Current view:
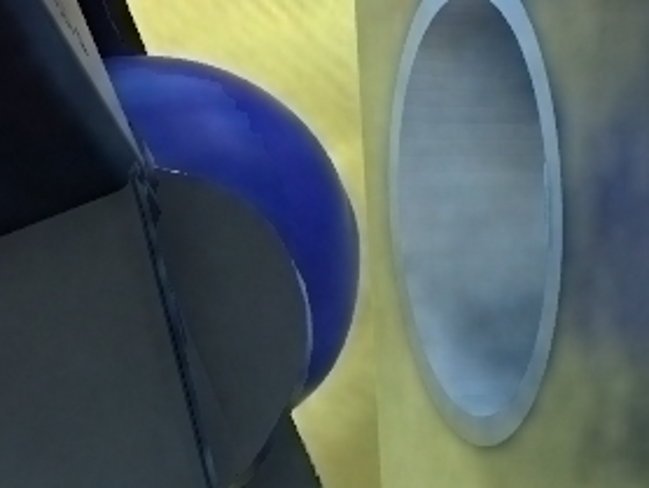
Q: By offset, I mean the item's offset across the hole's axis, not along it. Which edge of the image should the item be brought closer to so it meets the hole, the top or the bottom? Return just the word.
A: bottom

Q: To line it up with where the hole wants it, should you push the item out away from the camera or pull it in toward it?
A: Pull in

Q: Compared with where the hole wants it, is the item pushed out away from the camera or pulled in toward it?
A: Pushed out

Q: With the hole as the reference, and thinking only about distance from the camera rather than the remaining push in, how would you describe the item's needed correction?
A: Closer to the camera

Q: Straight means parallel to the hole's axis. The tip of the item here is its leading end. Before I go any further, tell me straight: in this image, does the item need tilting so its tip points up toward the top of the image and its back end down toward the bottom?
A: No

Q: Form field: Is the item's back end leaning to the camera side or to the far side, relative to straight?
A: The back end leans 23° to the far side.

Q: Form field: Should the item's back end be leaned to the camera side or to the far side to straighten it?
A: The back end should be leaned 23° to the camera side.
